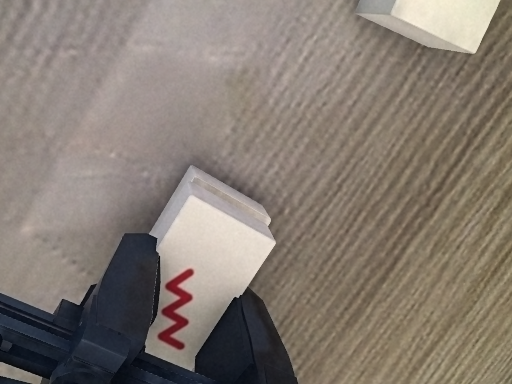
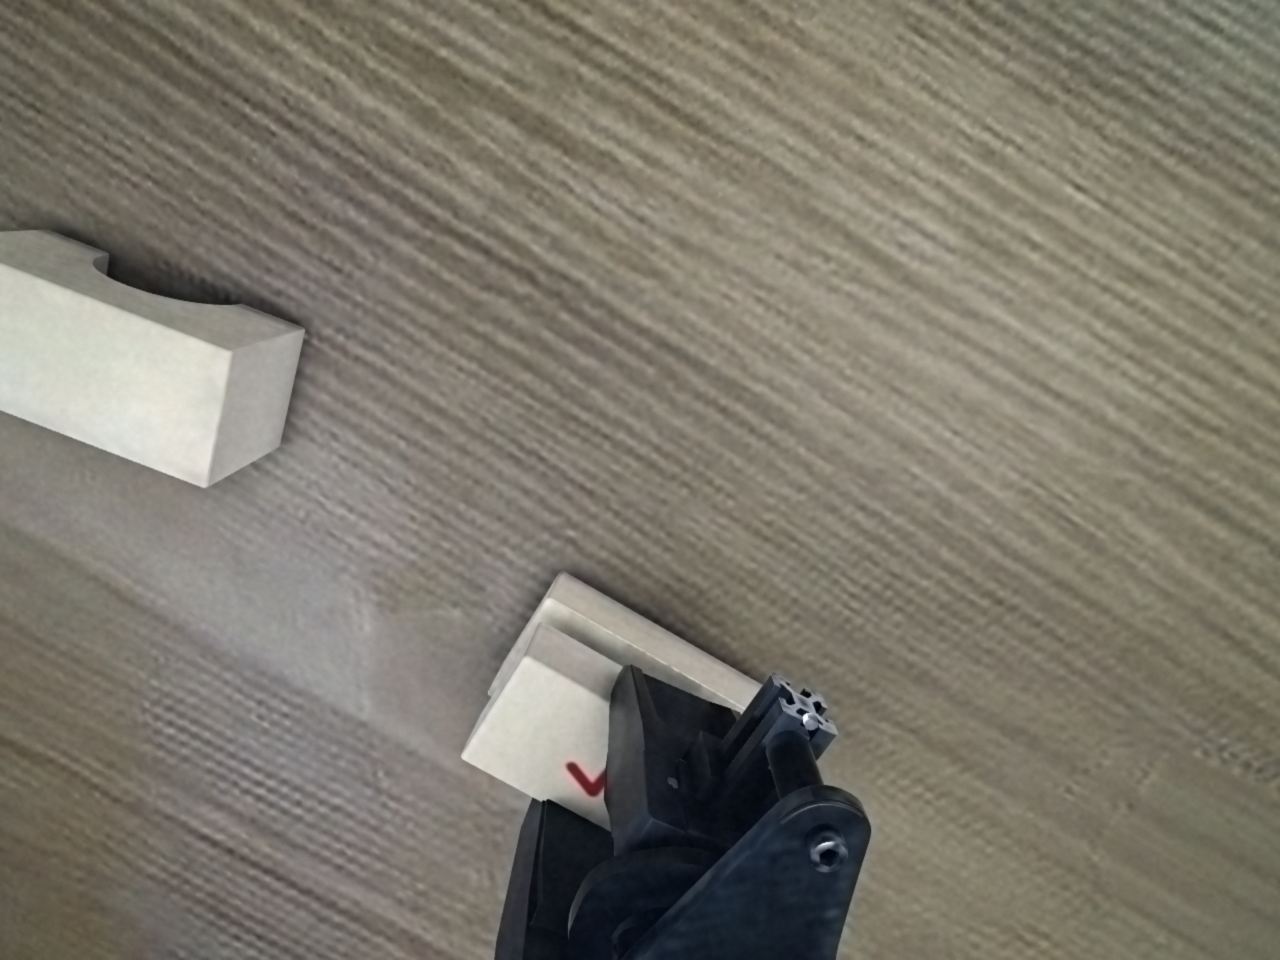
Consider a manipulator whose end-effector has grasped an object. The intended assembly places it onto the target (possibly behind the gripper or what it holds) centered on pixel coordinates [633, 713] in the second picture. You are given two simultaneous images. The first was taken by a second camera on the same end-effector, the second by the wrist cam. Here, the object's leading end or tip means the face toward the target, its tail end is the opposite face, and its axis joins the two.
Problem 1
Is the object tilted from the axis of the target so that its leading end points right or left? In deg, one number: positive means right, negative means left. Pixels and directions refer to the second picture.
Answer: -1
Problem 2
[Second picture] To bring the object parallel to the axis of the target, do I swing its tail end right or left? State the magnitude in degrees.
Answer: Left, 1°
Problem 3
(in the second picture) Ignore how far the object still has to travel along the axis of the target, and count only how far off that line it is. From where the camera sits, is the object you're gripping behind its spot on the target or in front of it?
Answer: Behind
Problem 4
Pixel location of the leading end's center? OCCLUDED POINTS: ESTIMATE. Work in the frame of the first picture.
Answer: (178, 280)
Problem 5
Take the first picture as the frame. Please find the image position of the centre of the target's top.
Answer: (186, 276)
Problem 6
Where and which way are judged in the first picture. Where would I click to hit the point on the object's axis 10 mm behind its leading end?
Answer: (180, 295)
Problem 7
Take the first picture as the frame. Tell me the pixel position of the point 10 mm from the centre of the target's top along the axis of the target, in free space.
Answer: (189, 290)
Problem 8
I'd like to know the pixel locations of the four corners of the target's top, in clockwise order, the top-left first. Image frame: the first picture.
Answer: (194, 174), (275, 219), (179, 368), (97, 333)
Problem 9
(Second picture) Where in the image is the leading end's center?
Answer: (628, 735)
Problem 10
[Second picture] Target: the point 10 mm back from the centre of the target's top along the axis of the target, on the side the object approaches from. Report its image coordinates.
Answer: (627, 740)
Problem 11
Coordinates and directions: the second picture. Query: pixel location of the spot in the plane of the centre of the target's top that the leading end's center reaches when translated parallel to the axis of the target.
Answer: (630, 724)
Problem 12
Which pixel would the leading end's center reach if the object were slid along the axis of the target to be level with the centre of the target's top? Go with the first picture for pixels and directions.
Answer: (177, 274)
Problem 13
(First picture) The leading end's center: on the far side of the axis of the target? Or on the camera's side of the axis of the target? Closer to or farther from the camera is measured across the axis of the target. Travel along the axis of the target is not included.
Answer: Camera's side
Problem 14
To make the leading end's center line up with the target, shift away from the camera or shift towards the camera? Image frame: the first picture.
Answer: Away
